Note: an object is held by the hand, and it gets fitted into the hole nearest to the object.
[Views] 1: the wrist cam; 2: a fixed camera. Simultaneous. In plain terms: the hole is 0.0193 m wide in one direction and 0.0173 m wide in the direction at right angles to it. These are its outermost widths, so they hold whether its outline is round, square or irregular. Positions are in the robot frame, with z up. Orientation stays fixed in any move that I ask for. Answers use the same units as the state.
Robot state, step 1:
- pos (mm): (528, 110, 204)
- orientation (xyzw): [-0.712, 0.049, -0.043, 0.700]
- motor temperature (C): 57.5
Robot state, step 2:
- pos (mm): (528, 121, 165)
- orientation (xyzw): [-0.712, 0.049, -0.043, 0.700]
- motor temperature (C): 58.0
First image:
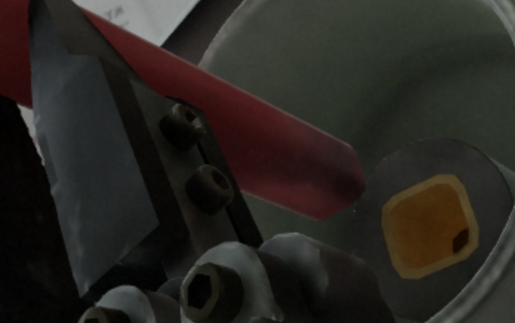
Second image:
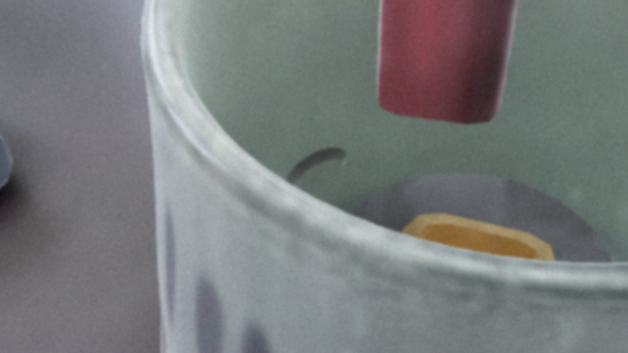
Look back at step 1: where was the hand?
(528, 110, 204)
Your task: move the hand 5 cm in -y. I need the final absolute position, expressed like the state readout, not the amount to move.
(528, 71, 165)
